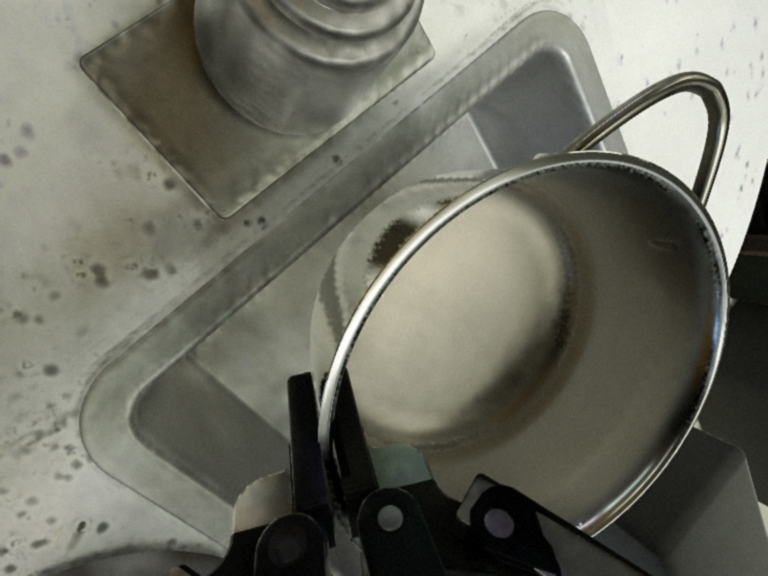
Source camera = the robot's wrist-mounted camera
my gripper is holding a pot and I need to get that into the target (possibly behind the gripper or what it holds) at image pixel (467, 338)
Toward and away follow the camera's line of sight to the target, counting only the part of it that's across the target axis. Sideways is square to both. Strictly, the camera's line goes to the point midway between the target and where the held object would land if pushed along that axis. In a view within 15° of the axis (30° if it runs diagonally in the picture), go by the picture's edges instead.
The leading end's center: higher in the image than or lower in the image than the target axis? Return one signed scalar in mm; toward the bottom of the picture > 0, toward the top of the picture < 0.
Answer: -5
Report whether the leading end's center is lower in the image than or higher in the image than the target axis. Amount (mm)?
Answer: higher, 5 mm
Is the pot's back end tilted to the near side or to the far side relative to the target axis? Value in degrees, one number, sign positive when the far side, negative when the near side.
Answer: -2
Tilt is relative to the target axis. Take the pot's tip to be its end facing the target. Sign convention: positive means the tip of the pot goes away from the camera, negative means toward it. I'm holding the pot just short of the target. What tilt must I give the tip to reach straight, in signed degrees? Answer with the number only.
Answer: -2
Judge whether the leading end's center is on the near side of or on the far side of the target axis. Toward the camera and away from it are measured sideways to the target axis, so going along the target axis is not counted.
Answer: near side
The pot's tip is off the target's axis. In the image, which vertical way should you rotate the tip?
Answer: Down
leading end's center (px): (450, 319)
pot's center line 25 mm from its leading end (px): (483, 344)
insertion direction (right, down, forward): [-0.40, -0.18, 0.90]
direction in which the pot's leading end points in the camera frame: [-0.31, -0.30, 0.90]
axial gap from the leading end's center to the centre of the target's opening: 8 mm
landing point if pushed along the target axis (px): (440, 314)
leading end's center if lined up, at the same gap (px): (478, 344)
